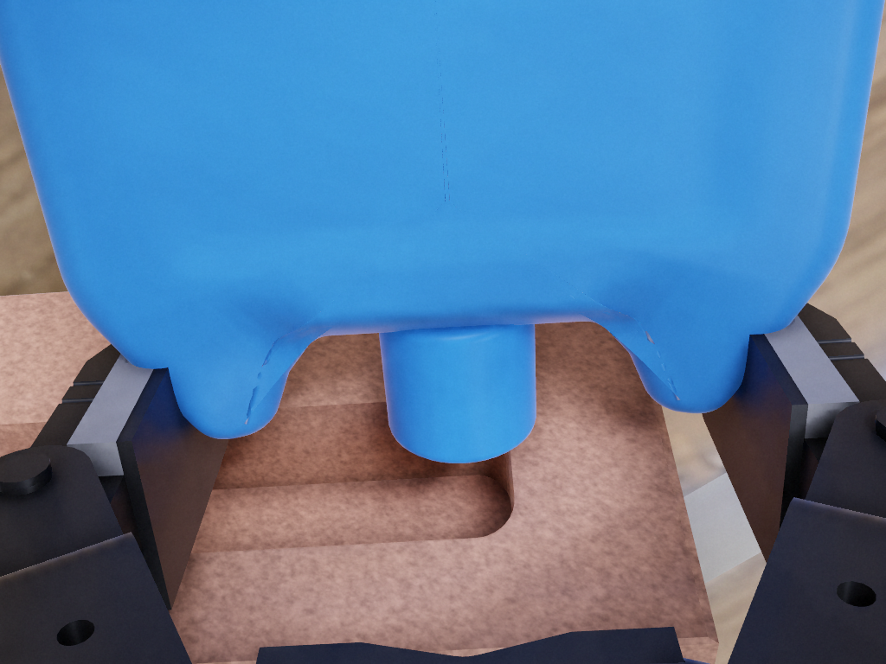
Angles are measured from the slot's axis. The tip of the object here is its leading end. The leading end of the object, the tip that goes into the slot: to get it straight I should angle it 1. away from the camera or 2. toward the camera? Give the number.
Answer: 1
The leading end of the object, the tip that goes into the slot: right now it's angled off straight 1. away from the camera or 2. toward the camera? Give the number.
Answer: 2
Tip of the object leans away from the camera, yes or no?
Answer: No
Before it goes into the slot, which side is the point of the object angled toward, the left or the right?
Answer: It's angled toward the left.
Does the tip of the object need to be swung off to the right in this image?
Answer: Yes.
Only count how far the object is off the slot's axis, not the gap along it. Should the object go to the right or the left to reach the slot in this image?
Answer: The left
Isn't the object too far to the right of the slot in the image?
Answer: Yes
